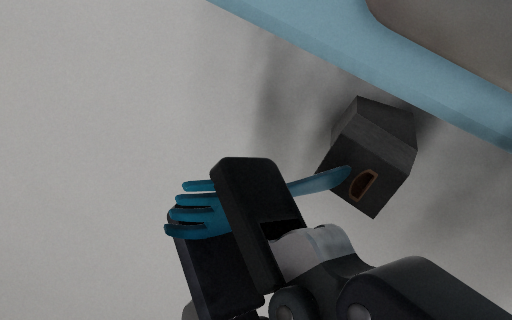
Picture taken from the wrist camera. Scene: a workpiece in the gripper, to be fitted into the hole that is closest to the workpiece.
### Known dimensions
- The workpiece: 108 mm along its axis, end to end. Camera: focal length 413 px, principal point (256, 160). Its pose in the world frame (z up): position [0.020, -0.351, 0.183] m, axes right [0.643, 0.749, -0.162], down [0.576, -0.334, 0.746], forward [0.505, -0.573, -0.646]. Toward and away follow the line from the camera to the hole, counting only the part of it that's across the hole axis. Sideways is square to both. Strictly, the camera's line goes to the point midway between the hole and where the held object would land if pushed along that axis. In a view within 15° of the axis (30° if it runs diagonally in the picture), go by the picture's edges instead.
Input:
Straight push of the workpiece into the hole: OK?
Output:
Not yet. Tilt the workpiece's rear end 17 degrees right and 11 degrees farther from the camera, pivoting on its leading end. Move the workpiece 8.1 mm right and 2.9 mm farther from the camera. Then push it straight in.

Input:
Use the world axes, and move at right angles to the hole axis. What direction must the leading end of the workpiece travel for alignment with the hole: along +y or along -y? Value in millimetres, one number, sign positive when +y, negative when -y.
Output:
2.4

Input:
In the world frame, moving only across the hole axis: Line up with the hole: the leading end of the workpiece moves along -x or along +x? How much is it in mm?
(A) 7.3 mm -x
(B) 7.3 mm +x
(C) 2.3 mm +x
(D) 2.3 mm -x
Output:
B

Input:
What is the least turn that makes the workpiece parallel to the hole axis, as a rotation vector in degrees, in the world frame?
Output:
[-1, 20, -1]

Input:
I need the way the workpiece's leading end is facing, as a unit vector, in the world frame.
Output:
[0.75, 0.03, -0.67]

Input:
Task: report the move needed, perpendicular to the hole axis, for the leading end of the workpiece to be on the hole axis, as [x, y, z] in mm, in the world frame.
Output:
[7.3, 2.4, 3.9]

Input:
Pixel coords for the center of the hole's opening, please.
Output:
(360, 184)

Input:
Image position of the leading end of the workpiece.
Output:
(346, 173)

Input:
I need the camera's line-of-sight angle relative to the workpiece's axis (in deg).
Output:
26 degrees

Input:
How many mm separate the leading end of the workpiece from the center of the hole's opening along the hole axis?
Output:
2.6 mm

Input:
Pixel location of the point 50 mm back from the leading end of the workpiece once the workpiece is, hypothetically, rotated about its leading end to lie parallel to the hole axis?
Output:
(311, 227)

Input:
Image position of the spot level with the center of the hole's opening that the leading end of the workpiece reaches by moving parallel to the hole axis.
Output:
(348, 171)
